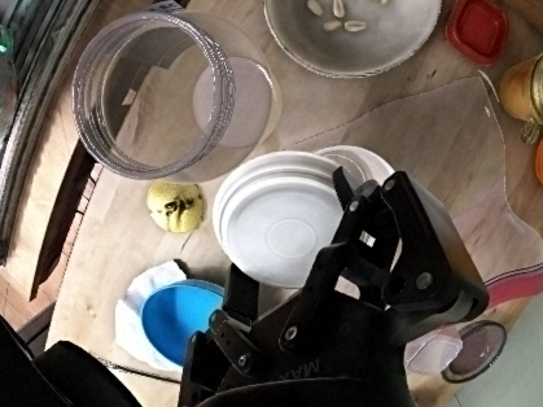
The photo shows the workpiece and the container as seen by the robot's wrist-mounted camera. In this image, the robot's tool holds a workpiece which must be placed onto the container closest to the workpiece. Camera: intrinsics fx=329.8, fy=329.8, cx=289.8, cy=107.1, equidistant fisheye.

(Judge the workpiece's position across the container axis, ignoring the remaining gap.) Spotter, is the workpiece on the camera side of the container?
Yes
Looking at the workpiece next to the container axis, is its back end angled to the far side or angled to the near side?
far side
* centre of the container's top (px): (343, 210)
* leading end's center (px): (293, 227)
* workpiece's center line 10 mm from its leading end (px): (292, 236)
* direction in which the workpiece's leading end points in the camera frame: [0.04, -0.21, 0.98]
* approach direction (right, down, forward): [0.02, 0.01, 1.00]
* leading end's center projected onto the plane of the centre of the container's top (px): (293, 209)
